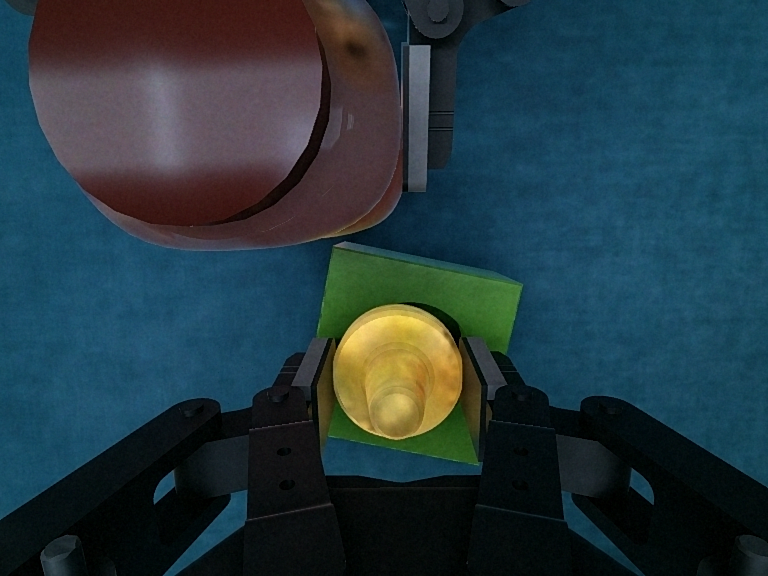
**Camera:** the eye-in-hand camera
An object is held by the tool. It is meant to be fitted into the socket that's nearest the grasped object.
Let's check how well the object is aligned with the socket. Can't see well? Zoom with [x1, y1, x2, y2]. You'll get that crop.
[230, 200, 520, 490]
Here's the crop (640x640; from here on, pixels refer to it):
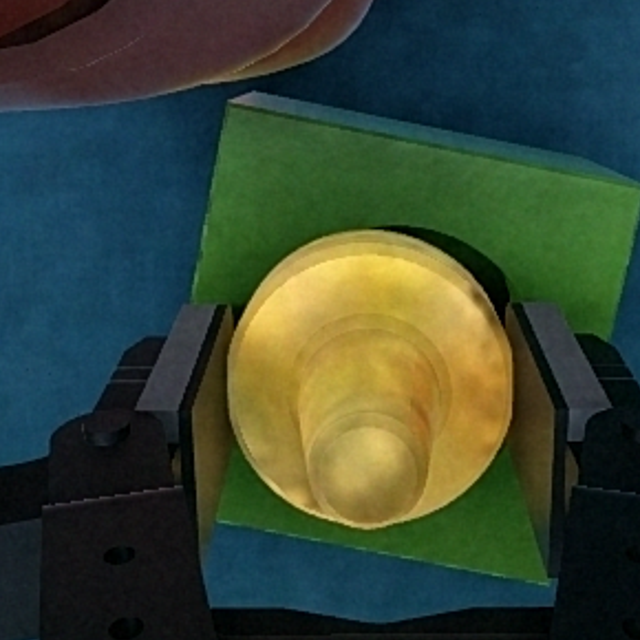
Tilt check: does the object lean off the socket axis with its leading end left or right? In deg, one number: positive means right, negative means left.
+1
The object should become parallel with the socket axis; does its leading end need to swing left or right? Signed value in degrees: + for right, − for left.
-1
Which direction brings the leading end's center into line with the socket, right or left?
right
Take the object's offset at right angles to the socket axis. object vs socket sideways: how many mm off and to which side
4.4 mm, left
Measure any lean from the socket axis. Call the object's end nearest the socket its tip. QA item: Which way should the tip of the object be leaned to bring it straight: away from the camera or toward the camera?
The tip should be leaned 3° toward the camera.
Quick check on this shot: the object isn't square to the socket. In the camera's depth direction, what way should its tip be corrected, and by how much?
Toward the camera, 3°
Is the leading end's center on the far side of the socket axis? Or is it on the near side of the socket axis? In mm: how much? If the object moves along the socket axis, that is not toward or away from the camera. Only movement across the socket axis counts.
near side, 1.2 mm
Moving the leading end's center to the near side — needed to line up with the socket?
no
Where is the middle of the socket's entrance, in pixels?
[397, 364]
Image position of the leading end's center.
[369, 362]
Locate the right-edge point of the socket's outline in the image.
[537, 348]
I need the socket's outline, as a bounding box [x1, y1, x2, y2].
[260, 225, 537, 496]
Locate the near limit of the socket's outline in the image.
[382, 226]
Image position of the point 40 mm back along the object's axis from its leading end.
[369, 445]
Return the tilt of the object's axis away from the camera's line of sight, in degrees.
14 deg
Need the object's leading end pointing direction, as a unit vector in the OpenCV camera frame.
[0.03, -0.08, 1.00]
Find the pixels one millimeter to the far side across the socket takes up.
6.2
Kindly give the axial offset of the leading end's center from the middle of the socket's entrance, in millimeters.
1.5 mm
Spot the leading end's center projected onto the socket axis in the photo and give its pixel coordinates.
[398, 366]
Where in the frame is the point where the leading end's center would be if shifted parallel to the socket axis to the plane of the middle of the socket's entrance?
[369, 359]
